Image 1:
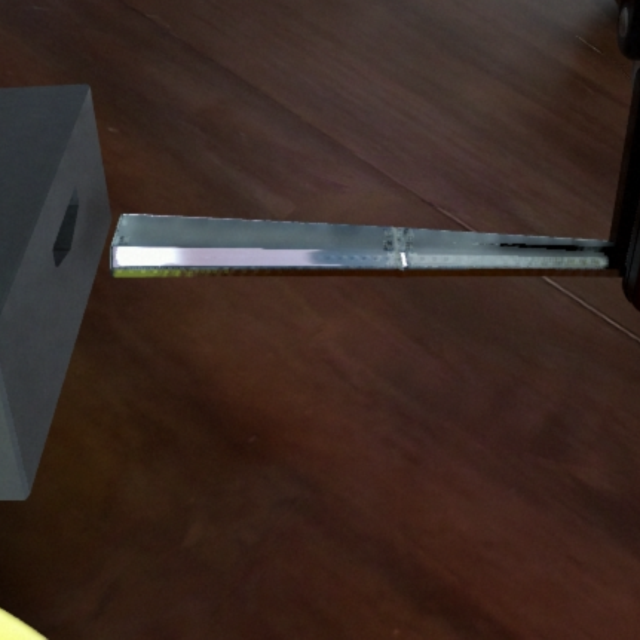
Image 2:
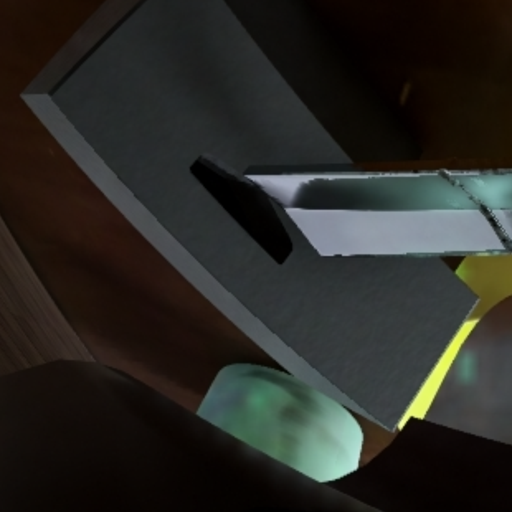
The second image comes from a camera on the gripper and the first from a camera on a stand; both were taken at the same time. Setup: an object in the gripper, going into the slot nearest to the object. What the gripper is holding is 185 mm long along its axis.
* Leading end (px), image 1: [110, 247]
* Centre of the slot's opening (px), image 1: [67, 232]
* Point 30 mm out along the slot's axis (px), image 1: [237, 225]
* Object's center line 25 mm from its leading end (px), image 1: [254, 249]
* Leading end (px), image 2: [285, 209]
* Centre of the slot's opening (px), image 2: [248, 203]
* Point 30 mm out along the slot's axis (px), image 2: [331, 224]
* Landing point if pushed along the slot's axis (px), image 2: [266, 204]
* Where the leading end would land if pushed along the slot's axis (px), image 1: [66, 249]
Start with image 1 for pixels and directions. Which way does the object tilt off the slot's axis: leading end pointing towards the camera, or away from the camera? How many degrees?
5 degrees towards
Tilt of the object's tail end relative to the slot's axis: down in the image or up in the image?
Down
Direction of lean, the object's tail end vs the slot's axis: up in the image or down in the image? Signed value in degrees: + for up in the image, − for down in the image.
-3
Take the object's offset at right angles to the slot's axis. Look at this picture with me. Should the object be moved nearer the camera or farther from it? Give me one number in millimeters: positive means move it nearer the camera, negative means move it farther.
-0.9 mm
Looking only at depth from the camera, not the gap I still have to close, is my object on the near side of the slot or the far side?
It's on the near side.
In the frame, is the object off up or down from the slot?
down
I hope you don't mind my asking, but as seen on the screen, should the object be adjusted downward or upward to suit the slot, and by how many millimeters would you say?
Upward, 3.0 mm
